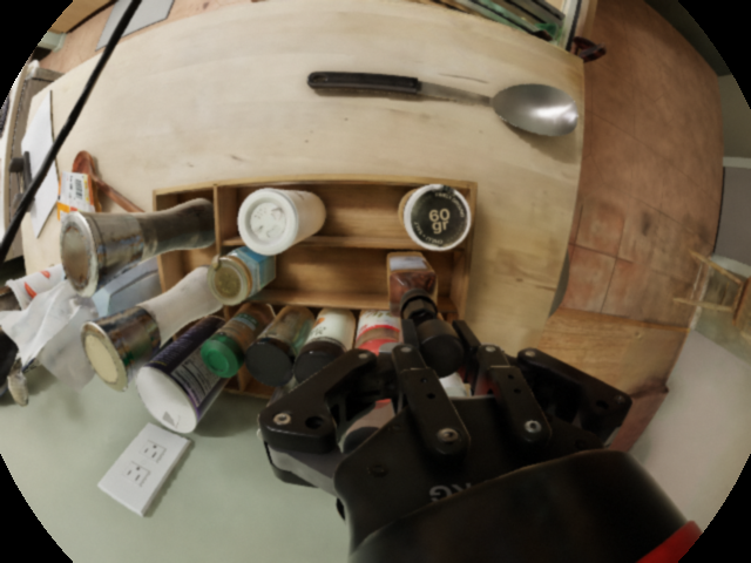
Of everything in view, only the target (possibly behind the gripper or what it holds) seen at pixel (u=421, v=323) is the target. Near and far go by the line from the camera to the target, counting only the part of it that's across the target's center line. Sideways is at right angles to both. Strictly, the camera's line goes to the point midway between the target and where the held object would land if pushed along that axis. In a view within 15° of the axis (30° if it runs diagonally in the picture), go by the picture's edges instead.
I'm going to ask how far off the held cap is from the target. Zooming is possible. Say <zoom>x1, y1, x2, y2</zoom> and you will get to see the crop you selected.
<zoom>370, 260, 490, 380</zoom>
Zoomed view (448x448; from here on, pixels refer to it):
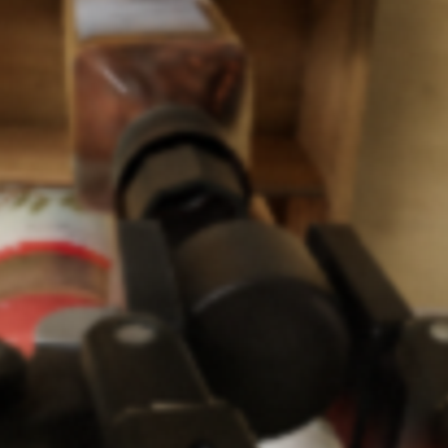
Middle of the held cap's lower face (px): (237, 297)
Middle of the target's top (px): (193, 235)
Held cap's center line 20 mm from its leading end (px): (261, 365)
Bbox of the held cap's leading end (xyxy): [153, 219, 319, 370]
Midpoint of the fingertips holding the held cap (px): (227, 279)
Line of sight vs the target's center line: 26 degrees
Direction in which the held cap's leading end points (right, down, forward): [0.02, -0.27, 0.96]
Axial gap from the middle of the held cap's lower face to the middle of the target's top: 21.4 mm
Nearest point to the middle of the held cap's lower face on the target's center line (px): (211, 295)
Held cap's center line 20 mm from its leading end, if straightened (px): (261, 366)
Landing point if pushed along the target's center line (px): (216, 238)
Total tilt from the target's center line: 1 degree
